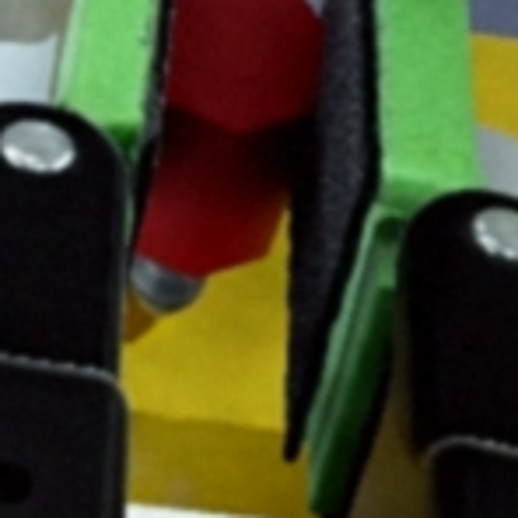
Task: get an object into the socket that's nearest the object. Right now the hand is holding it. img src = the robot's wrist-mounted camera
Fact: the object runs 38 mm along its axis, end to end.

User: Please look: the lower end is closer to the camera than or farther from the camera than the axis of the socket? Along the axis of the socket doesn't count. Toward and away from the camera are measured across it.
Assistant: closer
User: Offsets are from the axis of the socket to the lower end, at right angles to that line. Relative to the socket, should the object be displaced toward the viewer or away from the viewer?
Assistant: Away from the viewer
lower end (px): [160, 300]
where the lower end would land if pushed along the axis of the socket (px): [147, 341]
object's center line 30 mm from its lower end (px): [217, 103]
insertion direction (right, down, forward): [-0.16, 0.65, 0.74]
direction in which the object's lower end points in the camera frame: [-0.17, 0.71, 0.69]
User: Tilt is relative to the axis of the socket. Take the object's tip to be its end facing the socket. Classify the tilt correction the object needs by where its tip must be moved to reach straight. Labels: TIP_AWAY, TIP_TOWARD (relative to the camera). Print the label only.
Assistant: TIP_AWAY
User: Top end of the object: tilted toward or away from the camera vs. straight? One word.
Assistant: away
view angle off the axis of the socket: 28°
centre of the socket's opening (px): [118, 290]
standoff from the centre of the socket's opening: 8.2 mm
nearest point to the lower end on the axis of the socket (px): [130, 248]
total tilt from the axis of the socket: 4°
